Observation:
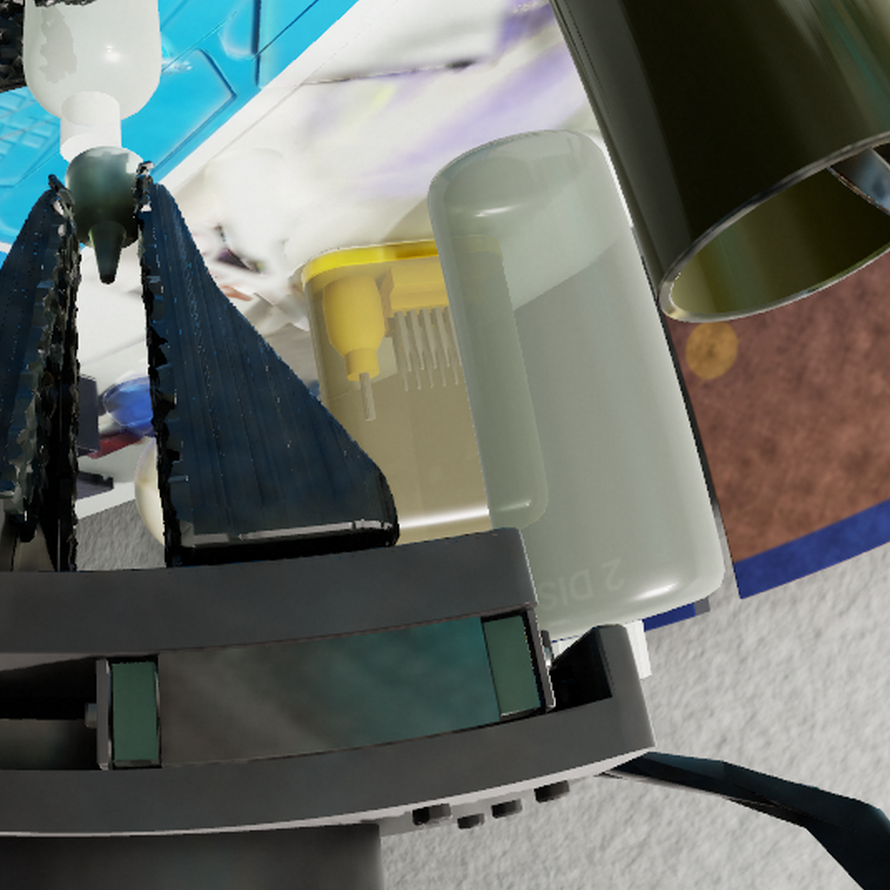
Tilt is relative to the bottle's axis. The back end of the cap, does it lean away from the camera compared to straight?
No

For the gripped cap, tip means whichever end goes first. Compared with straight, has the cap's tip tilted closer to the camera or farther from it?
Farther from the camera.

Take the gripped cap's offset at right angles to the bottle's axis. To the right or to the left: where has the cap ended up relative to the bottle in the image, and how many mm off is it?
To the right, 2.8 mm
